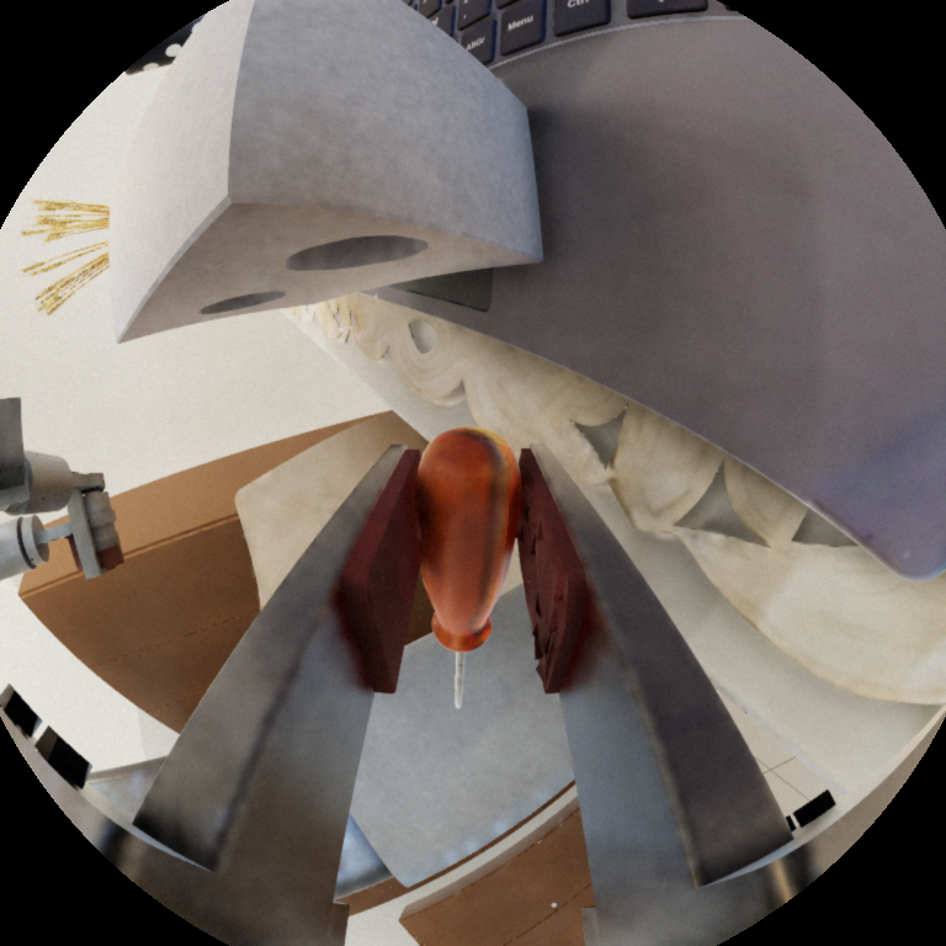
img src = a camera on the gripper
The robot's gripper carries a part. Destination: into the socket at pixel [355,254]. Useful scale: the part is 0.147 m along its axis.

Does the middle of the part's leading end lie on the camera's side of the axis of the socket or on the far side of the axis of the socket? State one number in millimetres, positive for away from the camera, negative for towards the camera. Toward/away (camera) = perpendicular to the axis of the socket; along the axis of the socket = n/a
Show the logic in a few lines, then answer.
Leading end at [470, 438], socket at [355, 254]
Gap along the axis ≈ 32.1 mm
Pushed straight in, it lands at [455, 236]
Its miss has a component of 8.3 px towards the camera
Scale that way ≈ 1.31 px/mm
Offset = 8.3 / 1.31 = 6.3 mm
=> -6.3

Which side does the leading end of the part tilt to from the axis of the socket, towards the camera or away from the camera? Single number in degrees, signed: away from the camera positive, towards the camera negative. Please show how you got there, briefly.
Leading end at [470, 438]
50 mm back along its center line: [462, 605]
If it were straight, that would be at [486, 642]
The difference has a component of 36.6 px away from the camera
At about 2.94 px/mm, that's 36.6 / 2.94 = 12.4 mm
Its tail end leans asin(12.4 / 50) = 14° that way, so its leading end points towards the camera
=> -14

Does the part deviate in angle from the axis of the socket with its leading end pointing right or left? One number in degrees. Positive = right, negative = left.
4

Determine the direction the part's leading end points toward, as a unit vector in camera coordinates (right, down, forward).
[0.05, -0.79, -0.61]

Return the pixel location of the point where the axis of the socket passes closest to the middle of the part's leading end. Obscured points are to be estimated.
[378, 438]
